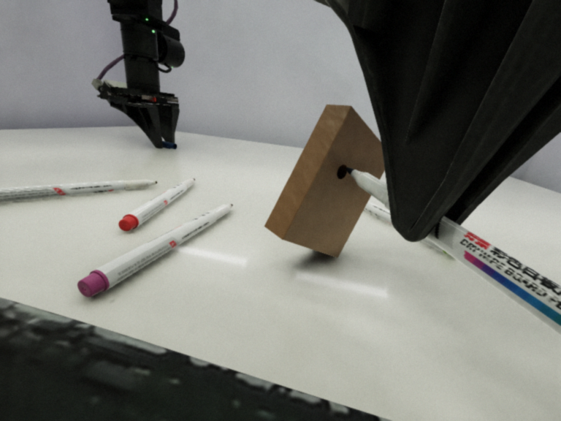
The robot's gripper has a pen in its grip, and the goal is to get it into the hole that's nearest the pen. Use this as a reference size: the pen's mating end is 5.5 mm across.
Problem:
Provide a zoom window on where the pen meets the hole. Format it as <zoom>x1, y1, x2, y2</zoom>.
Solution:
<zoom>300, 120, 400, 220</zoom>
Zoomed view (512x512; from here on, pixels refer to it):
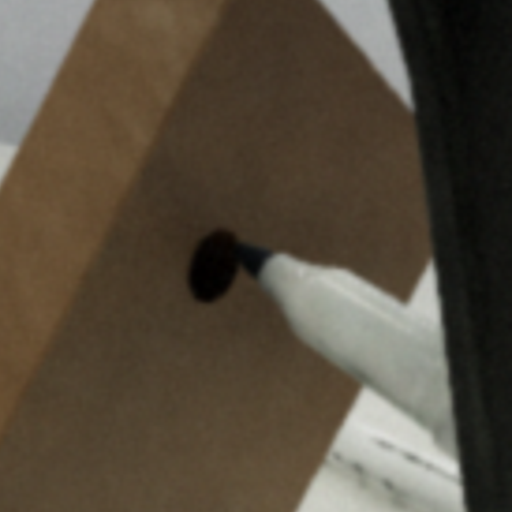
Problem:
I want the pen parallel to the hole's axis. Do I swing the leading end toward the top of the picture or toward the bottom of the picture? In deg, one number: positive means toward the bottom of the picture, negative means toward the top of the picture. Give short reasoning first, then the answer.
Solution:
Leading end at (236, 246)
20 mm back along its center line: (357, 327)
If it were straight, that would be at (393, 292)
The difference has a component of 43.6 px toward the bottom of the picture
At about 10.45 px/mm, that's 43.6 / 10.45 = 4.2 mm
Its back end leans asin(4.2 / 20) = 12° that way, so its leading end points toward the top of the picture
=> 12
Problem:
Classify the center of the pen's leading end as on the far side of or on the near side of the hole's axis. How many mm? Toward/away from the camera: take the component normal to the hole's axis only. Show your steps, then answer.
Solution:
Leading end at (236, 246), hole at (214, 266)
Gap along the axis ≈ 1.1 mm
Pushed straight in, it lands at (228, 244)
Its miss has a component of 5.7 px to the far side
Scale that way ≈ 5.68 px/mm
Offset = 5.7 / 5.68 = 1.0 mm
=> far side, 1.0 mm
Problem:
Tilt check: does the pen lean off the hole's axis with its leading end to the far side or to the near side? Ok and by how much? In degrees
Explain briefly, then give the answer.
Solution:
If it were straight, the pen would be seen about 52° from end-on
It's seen about 45° from end-on
Its back end leans 52 - 45 = 7° to the near side, so its leading end points to the far side
=> far side, 7 degrees
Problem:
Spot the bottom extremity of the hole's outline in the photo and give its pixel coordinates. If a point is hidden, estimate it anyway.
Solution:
(202, 302)
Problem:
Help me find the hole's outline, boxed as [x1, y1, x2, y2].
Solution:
[188, 229, 240, 302]
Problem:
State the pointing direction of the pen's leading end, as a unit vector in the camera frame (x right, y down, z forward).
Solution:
[-0.40, -0.52, 0.75]
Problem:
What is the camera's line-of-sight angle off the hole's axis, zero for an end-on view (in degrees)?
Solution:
52 degrees
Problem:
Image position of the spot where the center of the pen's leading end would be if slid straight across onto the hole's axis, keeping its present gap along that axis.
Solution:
(222, 268)
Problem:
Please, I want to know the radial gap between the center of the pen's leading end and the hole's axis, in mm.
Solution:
2.8 mm
